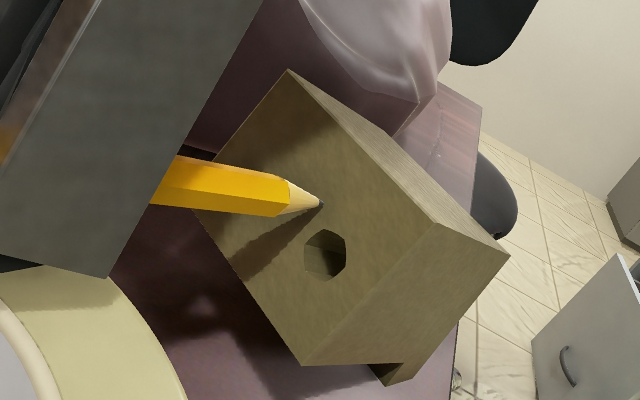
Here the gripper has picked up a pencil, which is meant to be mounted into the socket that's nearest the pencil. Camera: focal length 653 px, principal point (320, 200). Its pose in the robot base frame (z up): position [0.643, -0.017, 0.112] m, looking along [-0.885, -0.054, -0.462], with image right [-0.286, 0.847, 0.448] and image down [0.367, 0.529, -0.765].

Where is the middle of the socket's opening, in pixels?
(324, 255)

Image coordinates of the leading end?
(323, 203)

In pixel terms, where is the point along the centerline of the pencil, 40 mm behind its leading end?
(184, 181)

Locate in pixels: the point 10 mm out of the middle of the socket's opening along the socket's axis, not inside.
(297, 248)

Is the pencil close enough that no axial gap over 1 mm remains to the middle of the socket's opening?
Yes

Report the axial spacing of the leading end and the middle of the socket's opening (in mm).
0.3 mm

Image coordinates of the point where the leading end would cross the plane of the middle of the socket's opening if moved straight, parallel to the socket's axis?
(323, 203)

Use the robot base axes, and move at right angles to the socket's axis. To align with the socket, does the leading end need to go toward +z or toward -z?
-z

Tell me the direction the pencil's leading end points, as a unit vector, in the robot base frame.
[-0.86, 0.46, -0.22]

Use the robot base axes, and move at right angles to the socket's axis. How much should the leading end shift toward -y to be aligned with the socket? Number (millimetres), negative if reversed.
-5.7

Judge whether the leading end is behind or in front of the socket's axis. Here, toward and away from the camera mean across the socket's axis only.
Behind

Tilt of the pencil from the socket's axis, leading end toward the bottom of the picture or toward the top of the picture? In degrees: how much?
Up, 6 degrees

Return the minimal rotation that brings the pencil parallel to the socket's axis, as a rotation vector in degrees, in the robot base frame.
[-2, -5, -3]

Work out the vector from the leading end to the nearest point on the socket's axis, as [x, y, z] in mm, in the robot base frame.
[6.0, 5.7, -6.7]

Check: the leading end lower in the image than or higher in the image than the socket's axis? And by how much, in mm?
Higher, 9.9 mm

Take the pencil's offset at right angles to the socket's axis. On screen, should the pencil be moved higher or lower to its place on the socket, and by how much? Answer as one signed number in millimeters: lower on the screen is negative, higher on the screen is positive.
-9.9 mm
